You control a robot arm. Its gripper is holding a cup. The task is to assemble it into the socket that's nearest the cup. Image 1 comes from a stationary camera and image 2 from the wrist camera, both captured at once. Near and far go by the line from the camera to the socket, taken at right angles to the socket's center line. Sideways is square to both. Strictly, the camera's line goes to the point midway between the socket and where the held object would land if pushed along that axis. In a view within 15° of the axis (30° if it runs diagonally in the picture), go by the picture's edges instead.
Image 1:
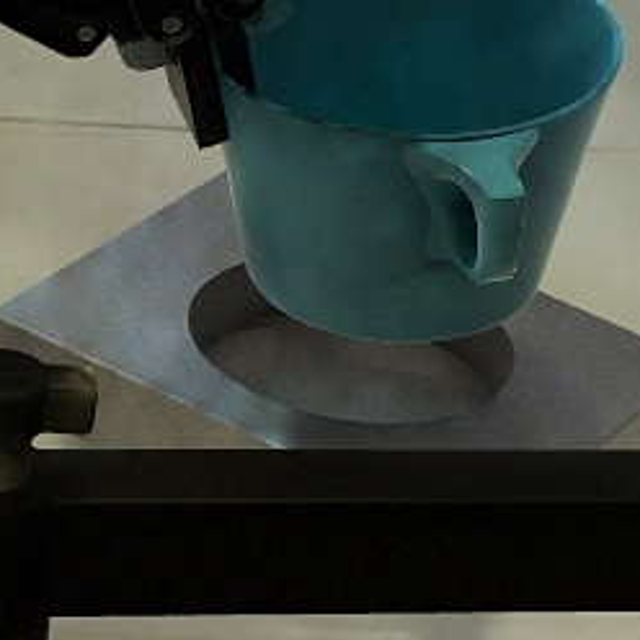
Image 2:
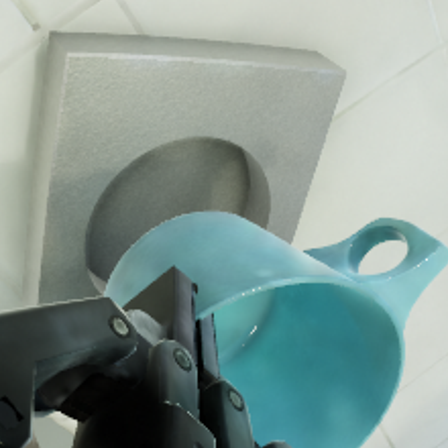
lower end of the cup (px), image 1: [392, 273]
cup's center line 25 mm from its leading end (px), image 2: [218, 335]
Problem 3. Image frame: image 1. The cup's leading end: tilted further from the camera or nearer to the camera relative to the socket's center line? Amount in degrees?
1 degree further
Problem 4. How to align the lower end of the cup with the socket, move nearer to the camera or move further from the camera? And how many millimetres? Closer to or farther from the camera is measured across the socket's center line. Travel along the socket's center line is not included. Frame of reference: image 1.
9.4 mm further
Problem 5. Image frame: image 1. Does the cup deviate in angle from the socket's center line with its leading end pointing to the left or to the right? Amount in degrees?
5 degrees right
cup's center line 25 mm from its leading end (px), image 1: [398, 179]
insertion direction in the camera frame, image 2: [-0.46, -0.63, 0.62]
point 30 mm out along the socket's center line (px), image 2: [216, 277]
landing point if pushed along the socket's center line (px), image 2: [165, 257]
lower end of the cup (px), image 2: [191, 294]
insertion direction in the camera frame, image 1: [-0.14, 0.81, 0.56]
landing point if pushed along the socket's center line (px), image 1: [379, 360]
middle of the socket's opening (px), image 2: [182, 232]
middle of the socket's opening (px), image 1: [352, 335]
